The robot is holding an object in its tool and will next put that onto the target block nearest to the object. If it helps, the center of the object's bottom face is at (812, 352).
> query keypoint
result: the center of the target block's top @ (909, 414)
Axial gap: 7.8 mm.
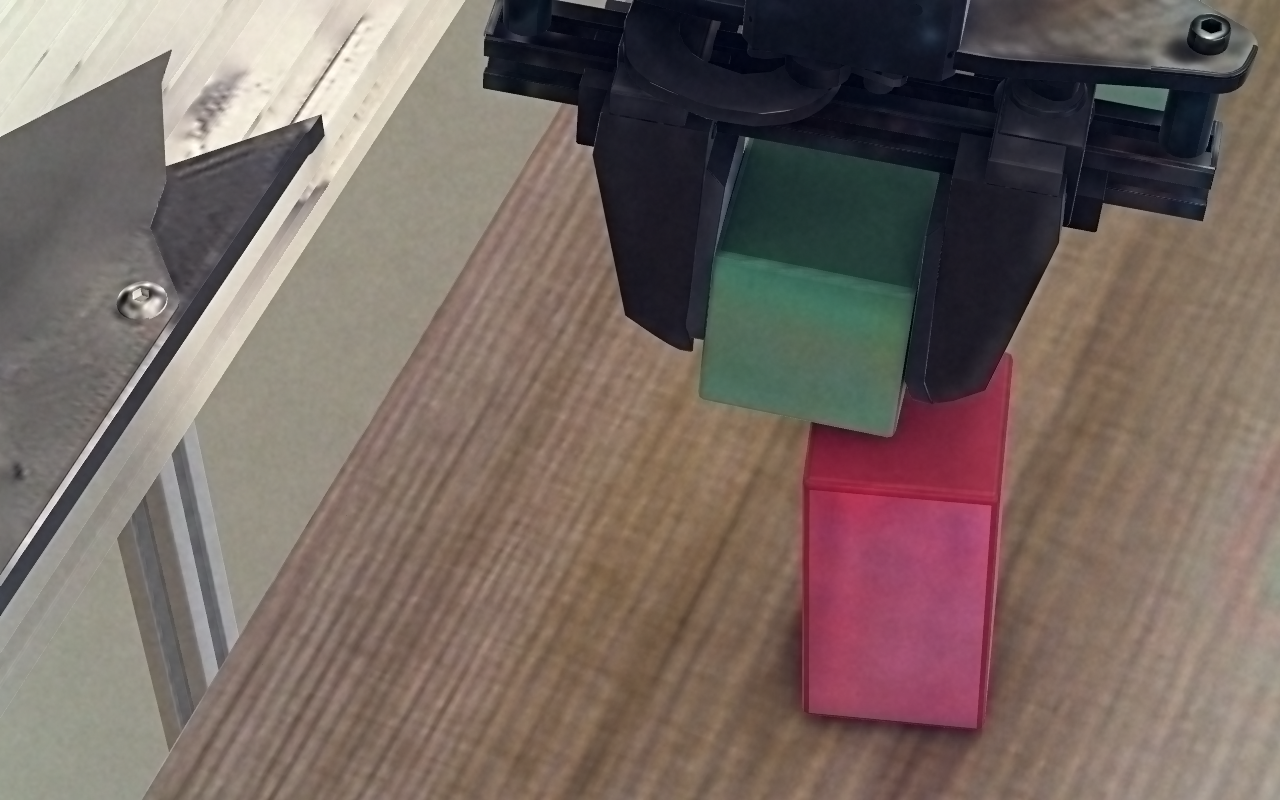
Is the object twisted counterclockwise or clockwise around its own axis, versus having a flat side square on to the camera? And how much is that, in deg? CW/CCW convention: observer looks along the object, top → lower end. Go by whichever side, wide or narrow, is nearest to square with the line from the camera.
clockwise, 5 degrees
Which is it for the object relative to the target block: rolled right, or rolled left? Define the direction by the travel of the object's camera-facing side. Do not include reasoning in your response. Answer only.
left
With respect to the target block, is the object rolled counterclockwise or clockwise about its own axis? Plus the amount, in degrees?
clockwise, 5 degrees
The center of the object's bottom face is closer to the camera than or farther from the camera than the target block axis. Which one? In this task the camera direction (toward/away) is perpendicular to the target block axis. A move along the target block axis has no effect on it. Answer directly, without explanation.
farther
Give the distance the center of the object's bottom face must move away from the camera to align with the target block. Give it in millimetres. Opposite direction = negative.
-5.0
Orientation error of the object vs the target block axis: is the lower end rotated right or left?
left
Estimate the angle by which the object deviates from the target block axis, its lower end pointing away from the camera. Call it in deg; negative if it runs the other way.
-5
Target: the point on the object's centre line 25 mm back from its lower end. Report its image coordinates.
(829, 230)
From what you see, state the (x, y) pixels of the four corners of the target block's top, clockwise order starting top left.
(821, 331), (1014, 347), (1000, 500), (801, 483)
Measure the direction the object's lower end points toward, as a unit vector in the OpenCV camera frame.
[-0.06, 0.69, 0.72]
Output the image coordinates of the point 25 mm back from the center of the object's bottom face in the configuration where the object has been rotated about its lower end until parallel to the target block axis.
(813, 239)
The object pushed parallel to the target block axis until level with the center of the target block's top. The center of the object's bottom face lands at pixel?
(812, 386)
